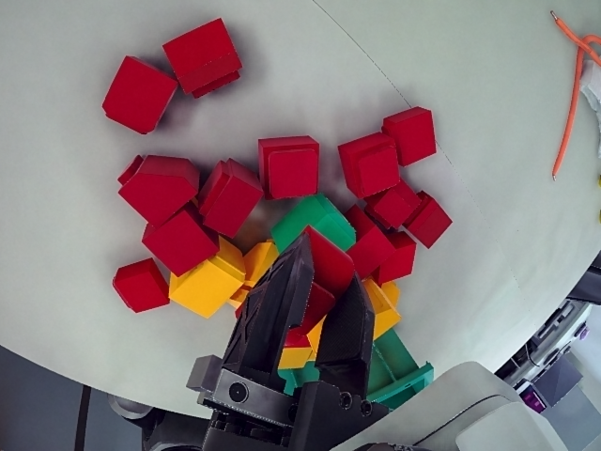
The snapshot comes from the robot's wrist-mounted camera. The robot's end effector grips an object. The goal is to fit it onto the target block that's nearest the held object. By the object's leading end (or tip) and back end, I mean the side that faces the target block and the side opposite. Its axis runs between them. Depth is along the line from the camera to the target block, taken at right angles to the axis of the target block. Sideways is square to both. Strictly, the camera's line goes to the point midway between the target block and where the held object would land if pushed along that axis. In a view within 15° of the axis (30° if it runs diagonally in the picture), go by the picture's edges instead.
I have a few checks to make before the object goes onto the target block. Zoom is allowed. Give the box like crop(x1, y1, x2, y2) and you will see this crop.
crop(160, 140, 390, 370)
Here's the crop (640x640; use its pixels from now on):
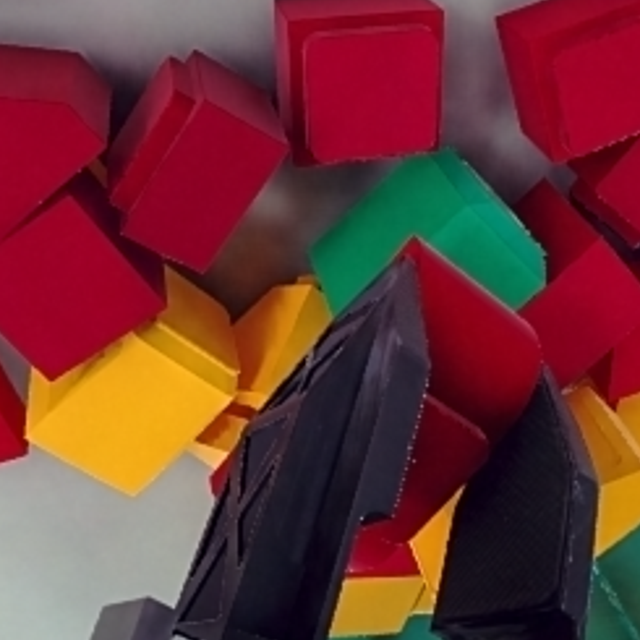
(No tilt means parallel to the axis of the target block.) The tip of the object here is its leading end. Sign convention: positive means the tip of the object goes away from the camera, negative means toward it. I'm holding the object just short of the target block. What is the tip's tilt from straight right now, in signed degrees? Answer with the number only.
13
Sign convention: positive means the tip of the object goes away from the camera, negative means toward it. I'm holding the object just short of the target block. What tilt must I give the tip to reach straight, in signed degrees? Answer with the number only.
-13
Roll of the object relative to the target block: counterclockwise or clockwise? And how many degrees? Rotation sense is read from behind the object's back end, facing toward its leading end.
counterclockwise, 6 degrees
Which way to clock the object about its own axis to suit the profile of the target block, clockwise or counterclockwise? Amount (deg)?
clockwise, 6 degrees
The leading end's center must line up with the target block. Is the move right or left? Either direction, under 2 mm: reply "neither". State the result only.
right
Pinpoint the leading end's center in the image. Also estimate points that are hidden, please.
(368, 403)
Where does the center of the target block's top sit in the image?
(446, 301)
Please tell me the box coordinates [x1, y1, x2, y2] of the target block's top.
[335, 200, 549, 389]
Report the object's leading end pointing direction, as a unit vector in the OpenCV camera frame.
[-0.22, -0.31, 0.93]
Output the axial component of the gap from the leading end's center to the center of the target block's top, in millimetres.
22.3 mm
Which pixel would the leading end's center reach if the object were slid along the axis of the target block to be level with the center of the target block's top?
(342, 336)
